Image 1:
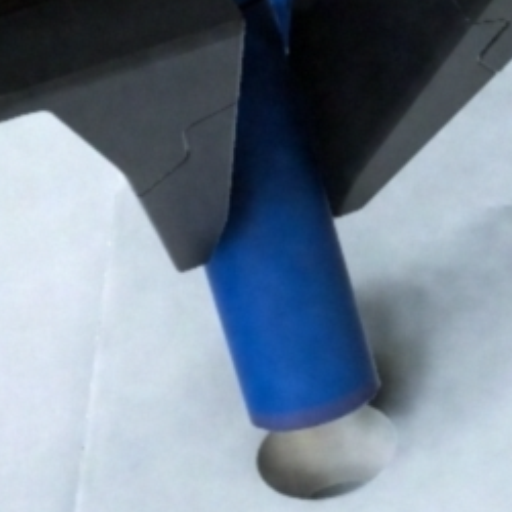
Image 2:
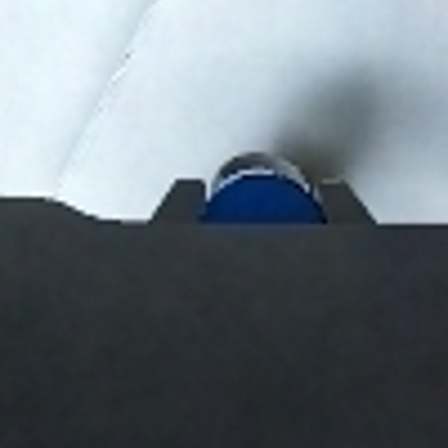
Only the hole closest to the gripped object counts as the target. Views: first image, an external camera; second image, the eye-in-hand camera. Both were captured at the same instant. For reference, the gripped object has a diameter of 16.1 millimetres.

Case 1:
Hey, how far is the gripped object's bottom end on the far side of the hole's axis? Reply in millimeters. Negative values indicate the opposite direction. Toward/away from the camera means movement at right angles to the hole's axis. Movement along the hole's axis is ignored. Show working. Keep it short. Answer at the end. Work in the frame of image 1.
Image 1: leading end at [316, 405], hole at [326, 448]
Image 2: leading end at [256, 218], hole at [259, 198]
Let g be the gap along the axis, d the offset away from image 1's camera, and s the offset to the right in image 1
s ≈ 0.2 mm
In image 1 it looks 5.2 mm out along the axis: 0.75 g + 0.67 d = 5.2
In image 2 it looks 3.2 mm out along the axis: 0.42 g - 0.9 d + 0.1 s = 3.2
Solving: g = 7.1 mm, d = -0.2 mm
So: -0.2
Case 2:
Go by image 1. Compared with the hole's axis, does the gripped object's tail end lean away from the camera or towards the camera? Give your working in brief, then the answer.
If it were straight, the gripped object would be seen about 49° from end-on
It's seen about 72° from end-on
Its tail end leans 72 - 49 = 23° away from the camera, so its leading end points towards the camera
So: Away
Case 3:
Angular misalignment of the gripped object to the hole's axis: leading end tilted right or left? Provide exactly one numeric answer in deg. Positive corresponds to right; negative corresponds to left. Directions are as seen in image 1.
1
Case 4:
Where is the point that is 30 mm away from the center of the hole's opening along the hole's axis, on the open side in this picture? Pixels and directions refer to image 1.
[273, 257]
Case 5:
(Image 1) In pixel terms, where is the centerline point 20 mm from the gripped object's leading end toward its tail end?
[269, 248]
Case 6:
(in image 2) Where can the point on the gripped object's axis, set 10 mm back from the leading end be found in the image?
[257, 221]
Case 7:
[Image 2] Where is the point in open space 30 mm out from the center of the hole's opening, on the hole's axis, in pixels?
[241, 283]
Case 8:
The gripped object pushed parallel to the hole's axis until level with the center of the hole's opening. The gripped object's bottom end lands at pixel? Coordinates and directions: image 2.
[260, 200]
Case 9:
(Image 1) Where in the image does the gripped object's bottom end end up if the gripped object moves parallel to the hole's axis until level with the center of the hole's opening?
[328, 448]
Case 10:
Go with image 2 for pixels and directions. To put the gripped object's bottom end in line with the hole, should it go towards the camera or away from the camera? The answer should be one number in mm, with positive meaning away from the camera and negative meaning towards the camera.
-0.2
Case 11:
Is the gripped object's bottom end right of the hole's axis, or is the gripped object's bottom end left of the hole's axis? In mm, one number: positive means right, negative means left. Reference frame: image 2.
0.2
